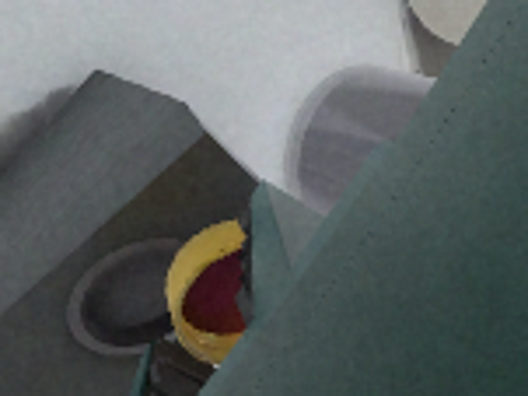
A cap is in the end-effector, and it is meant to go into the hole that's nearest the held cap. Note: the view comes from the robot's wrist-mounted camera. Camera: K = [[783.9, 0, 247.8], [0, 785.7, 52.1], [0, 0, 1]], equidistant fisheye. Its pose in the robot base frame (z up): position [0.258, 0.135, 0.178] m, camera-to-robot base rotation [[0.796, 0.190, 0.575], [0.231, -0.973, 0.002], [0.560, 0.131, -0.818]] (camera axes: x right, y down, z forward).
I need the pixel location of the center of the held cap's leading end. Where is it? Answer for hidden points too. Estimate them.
(230,276)
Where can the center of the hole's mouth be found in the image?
(143,300)
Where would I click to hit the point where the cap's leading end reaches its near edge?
(205,225)
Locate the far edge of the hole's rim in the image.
(166,335)
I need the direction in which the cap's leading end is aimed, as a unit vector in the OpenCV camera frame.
[-0.33, -0.28, 0.90]
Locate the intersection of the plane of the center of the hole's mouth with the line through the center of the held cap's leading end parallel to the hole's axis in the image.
(192,217)
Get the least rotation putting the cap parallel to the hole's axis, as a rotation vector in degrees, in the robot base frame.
[7, 9, 3]
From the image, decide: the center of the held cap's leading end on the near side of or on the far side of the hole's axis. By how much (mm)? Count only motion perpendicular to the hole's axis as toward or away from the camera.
near side, 14 mm
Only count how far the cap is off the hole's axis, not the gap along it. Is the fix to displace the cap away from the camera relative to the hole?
Yes
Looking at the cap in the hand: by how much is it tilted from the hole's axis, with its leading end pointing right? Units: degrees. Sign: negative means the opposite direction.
2
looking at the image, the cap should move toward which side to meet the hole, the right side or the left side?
the left side
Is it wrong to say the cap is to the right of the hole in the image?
No
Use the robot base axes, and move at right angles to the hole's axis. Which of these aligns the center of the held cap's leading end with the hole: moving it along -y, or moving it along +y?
-y
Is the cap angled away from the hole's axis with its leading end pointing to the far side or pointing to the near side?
far side
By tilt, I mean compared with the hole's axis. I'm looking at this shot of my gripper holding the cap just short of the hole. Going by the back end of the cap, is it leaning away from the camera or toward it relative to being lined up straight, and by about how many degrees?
Toward the camera, 11°
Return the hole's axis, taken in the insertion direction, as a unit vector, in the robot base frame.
[0.03, 0.32, -0.95]
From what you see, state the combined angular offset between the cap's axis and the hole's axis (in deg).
12°
